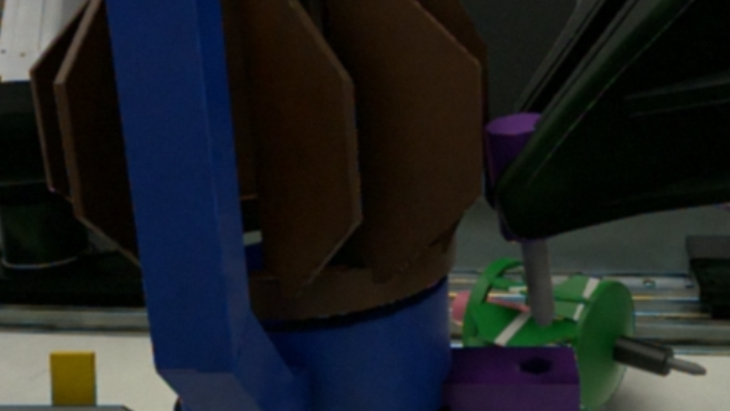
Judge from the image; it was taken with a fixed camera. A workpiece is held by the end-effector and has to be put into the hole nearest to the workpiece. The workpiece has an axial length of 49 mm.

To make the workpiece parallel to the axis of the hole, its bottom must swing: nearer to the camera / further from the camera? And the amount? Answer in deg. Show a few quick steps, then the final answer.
Bottom at (544, 324)
30 mm back along its center line: (529, 205)
If it were straight, that would be at (544, 199)
The difference has a component of 3.8 px nearer to the camera
At about 1.23 px/mm, that's 3.8 / 1.23 = 3.1 mm
Its top leans asin(3.1 / 30) = 6° that way, so its bottom points further from the camera
Answer: nearer, 6 deg
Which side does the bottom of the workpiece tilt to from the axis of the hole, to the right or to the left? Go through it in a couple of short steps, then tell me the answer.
Bottom at (544, 324)
30 mm back along its center line: (529, 205)
If it were straight, that would be at (544, 199)
The difference has a component of 15.2 px to the left
At about 4.52 px/mm, that's 15.2 / 4.52 = 3.4 mm
Its top leans asin(3.4 / 30) = 7° that way, so its bottom points to the right
Answer: right
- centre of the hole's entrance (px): (535, 364)
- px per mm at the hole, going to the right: 4.2
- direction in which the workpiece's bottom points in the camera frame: [0.14, 0.93, 0.34]
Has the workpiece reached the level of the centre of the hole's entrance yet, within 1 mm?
no
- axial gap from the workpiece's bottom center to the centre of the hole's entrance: 11.1 mm
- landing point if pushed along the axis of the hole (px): (544, 367)
